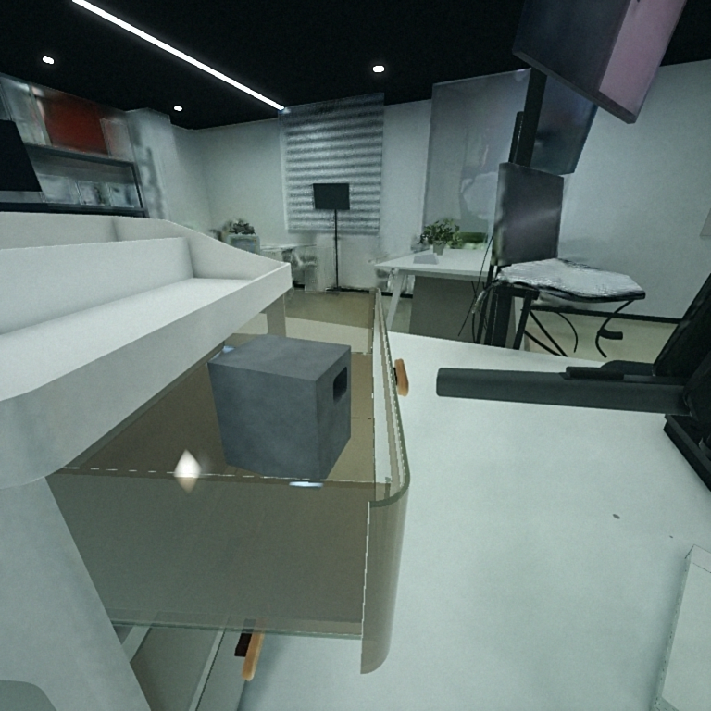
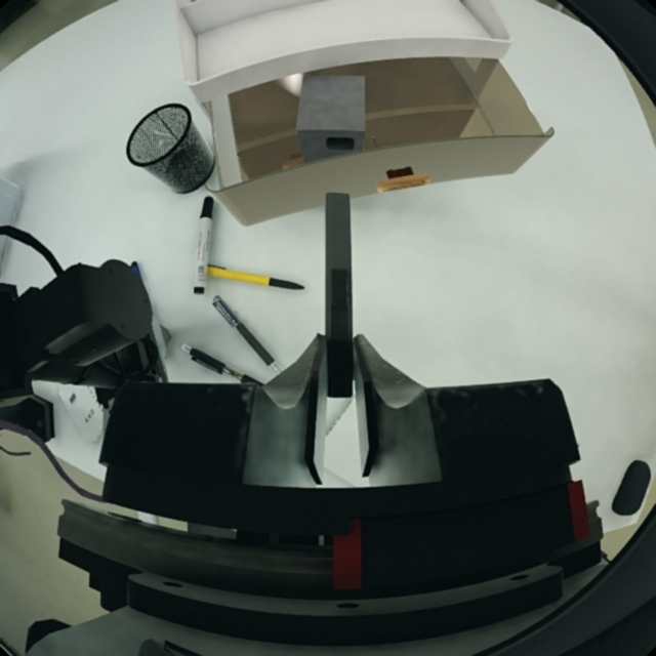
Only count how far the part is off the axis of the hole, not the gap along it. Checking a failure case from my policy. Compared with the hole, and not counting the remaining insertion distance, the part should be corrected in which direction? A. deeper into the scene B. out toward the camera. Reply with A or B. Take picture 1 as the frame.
A
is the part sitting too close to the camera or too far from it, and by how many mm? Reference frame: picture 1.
too close to the camera, 4.3 mm
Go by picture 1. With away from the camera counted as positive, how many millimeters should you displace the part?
4.3 mm
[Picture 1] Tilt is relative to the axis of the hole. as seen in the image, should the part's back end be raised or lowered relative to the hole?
it should be lowered.
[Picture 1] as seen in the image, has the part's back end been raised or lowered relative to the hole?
it's been raised.
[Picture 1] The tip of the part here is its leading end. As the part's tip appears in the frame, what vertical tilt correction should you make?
Tip tilted up
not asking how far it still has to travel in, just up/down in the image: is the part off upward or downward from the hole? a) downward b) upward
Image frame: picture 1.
b
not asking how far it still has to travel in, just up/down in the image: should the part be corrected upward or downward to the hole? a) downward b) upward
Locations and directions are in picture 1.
a
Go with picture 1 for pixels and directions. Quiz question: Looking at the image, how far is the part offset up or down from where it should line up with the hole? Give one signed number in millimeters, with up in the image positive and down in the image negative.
+8.5 mm
